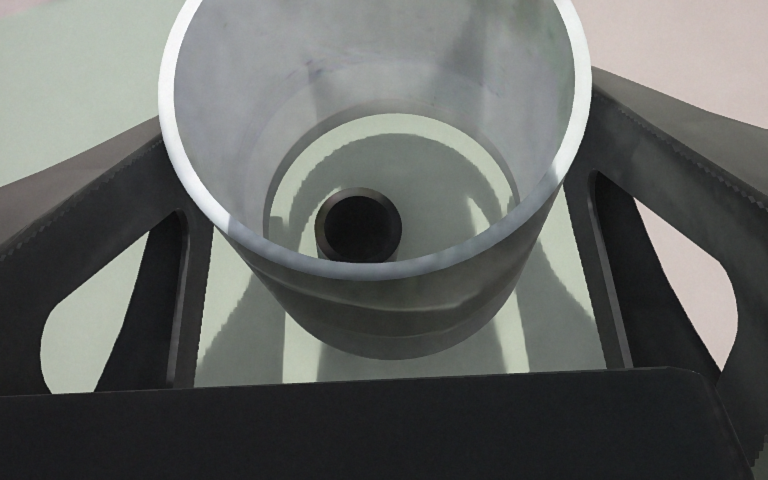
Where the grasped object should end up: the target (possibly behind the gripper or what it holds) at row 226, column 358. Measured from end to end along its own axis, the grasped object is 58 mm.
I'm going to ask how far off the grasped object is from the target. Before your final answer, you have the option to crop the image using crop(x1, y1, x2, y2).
crop(170, 10, 590, 430)
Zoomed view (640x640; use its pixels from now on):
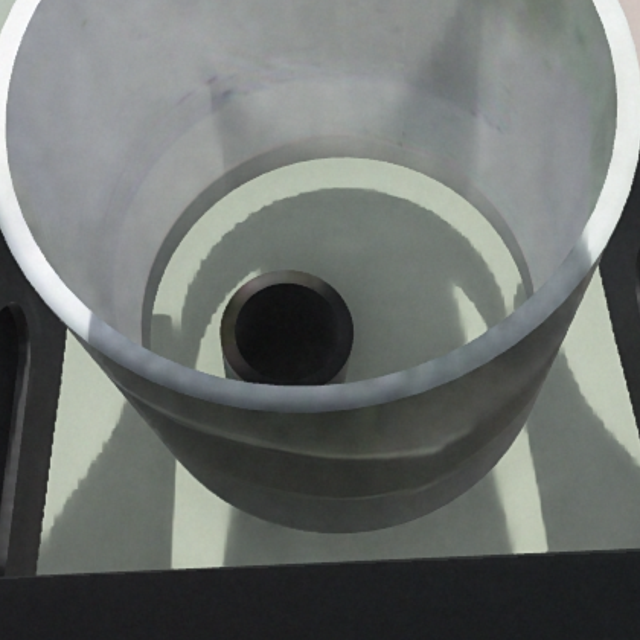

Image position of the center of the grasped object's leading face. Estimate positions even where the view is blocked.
(338, 328)

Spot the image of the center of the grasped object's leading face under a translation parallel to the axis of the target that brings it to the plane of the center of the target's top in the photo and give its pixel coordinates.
(337, 337)

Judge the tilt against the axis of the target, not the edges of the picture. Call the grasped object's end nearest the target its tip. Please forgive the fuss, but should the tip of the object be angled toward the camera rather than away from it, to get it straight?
Yes

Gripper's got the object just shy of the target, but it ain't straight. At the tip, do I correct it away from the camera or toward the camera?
Toward

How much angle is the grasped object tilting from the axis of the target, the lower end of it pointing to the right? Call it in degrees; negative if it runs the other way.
6

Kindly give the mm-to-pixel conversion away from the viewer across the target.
7.0

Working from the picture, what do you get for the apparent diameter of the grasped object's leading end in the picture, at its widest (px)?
410 px

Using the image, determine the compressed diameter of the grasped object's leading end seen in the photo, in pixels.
386 px

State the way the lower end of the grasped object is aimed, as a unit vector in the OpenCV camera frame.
[0.06, 0.31, 0.95]

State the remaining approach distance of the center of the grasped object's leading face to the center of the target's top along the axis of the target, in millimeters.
3.4 mm

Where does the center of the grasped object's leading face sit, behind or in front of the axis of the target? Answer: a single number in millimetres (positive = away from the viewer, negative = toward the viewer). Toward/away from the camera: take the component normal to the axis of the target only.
-0.3

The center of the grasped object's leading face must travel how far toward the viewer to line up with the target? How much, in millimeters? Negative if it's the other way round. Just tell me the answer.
-0.3

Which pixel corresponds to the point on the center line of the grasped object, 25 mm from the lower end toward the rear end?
(328, 253)

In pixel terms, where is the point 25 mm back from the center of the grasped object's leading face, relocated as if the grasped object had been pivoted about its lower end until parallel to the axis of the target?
(351, 249)

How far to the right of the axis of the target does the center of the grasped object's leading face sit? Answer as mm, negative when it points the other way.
6.9

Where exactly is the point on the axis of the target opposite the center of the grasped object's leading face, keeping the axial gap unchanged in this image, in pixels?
(287, 321)

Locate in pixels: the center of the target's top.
(286, 330)
